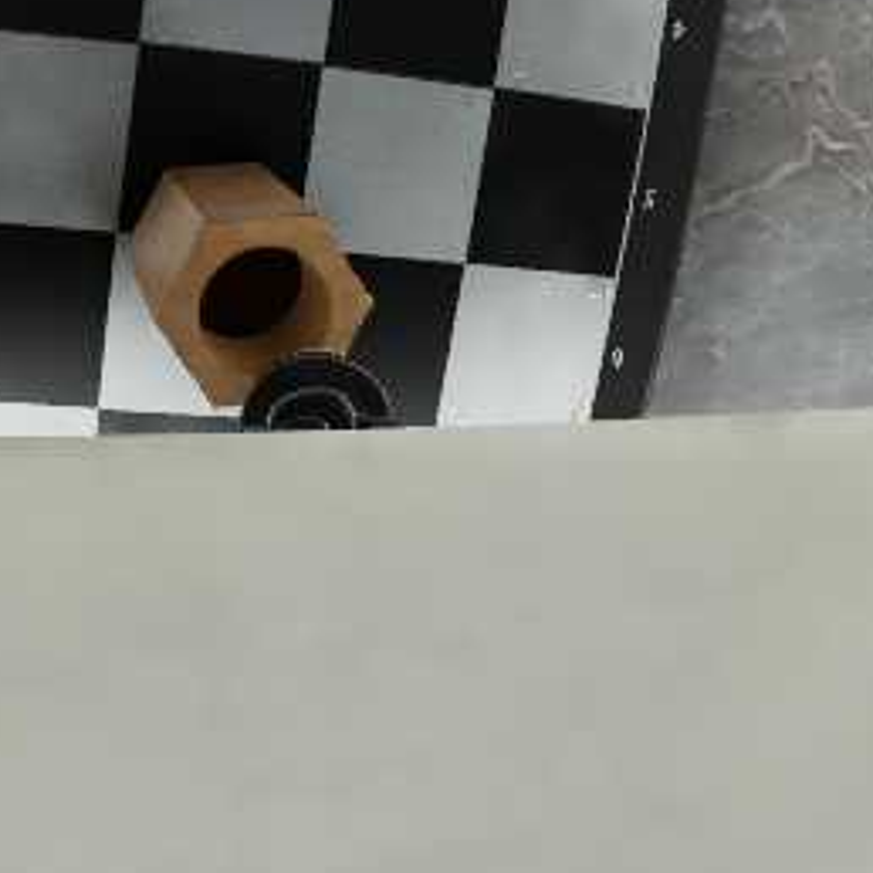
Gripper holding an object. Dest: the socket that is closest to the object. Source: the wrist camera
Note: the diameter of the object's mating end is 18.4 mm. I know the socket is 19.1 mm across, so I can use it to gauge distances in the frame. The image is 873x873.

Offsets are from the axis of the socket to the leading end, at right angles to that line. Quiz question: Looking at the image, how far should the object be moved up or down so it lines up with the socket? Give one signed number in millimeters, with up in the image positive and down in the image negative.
+5.5 mm

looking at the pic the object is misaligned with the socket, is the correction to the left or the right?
to the left

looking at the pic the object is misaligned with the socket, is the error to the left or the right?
to the right

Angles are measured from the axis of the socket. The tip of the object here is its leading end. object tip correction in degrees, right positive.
-12
